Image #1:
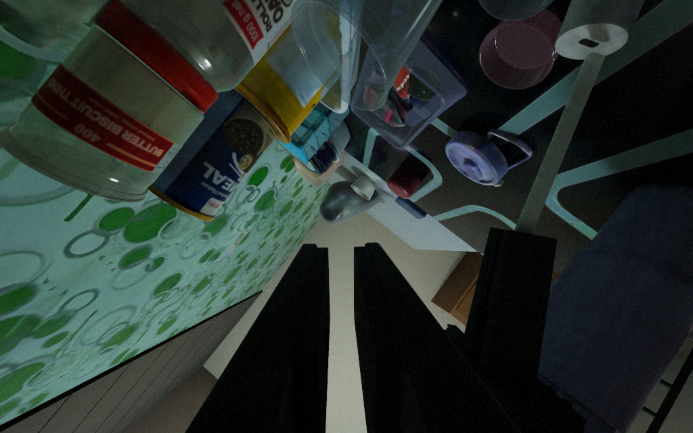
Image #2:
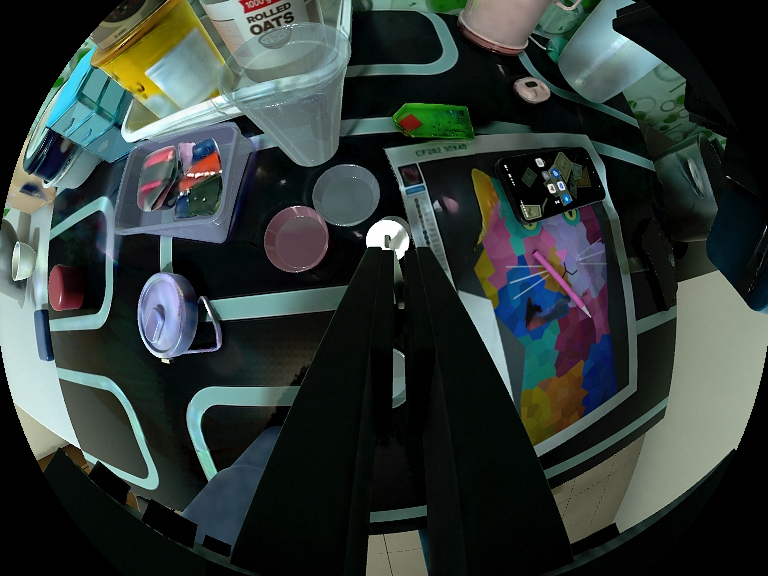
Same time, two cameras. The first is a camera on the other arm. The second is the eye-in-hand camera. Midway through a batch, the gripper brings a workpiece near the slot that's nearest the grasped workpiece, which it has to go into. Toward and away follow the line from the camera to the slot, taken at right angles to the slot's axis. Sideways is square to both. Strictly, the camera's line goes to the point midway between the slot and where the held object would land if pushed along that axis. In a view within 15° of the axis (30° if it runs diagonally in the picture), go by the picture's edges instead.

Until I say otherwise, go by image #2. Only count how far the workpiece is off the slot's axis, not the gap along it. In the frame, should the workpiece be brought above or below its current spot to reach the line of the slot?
Above
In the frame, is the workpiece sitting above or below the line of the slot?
Below
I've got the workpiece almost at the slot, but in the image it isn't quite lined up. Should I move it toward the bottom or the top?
top
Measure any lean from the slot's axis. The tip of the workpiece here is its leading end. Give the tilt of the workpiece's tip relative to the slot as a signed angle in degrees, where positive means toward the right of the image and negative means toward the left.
-7°
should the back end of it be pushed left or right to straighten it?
left
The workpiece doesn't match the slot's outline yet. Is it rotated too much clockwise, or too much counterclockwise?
It's rotated too much counterclockwise.
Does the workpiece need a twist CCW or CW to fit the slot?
It needs a 10° twist CW.
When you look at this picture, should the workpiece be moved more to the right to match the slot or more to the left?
left
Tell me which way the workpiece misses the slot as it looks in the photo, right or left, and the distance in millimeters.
Right, 3.9 millimeters
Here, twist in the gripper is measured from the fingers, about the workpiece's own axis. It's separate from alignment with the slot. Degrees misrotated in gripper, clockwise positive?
-10°
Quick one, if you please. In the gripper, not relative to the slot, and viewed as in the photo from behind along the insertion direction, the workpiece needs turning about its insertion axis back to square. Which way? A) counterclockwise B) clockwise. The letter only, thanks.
B
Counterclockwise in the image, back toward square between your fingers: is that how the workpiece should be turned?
No
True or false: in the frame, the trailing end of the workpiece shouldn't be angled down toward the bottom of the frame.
False
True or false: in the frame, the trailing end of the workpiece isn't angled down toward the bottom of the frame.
True
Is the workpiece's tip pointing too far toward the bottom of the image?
Yes
